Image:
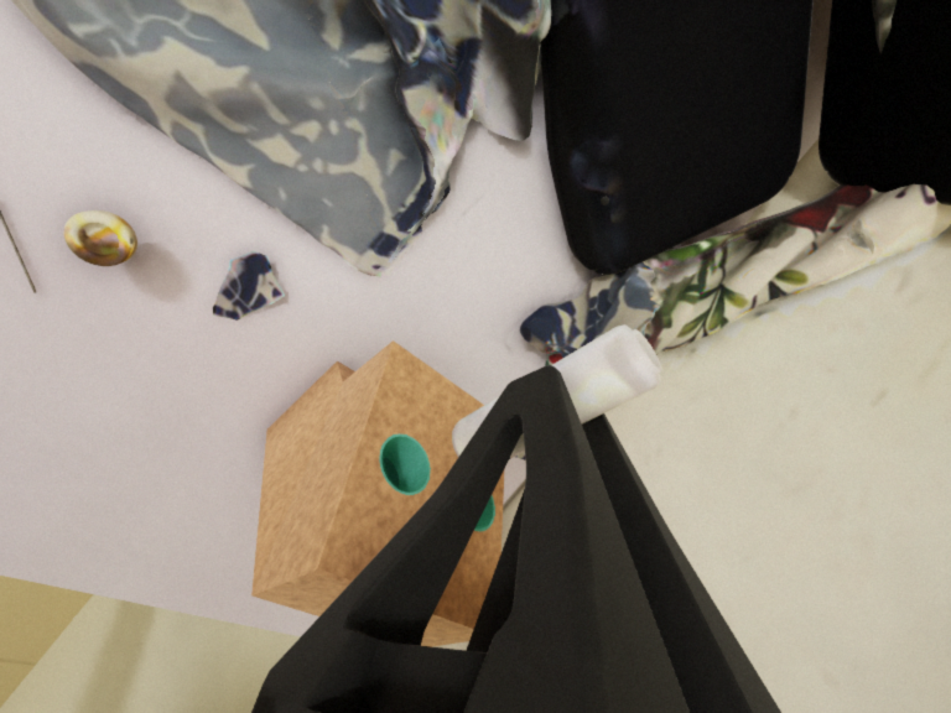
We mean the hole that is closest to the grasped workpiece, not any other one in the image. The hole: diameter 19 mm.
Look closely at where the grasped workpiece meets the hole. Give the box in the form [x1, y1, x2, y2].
[350, 270, 680, 600]
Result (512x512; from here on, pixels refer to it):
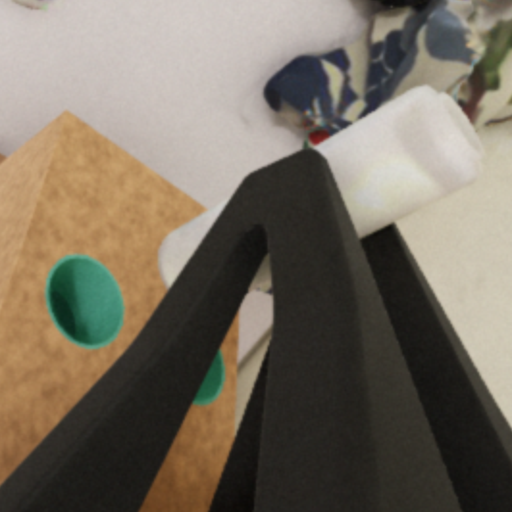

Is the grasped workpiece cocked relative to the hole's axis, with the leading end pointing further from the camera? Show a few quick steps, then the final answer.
If it were straight, the grasped workpiece would be seen about 50° from end-on
It's seen about 52° from end-on
Its tail end leans 52 - 50 = 2° further from the camera, so its leading end points nearer to the camera
=> no

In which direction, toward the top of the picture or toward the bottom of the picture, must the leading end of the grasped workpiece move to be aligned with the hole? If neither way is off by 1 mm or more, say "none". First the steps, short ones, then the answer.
Leading end at [181, 276], hole at [86, 300]
Gap along the axis ≈ 26.8 mm
Pushed straight in, it lands at [94, 320]
Its miss has a component of 21.6 px toward the bottom of the picture
Scale that way ≈ 4.75 px/mm
Offset = 21.6 / 4.75 = 4.5 mm
=> up
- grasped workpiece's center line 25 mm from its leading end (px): [284, 220]
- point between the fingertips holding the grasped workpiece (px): [319, 193]
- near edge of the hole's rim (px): [54, 316]
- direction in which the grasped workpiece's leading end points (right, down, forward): [-0.71, 0.49, 0.51]
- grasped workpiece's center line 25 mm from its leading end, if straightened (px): [283, 224]
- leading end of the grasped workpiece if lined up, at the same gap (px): [171, 253]
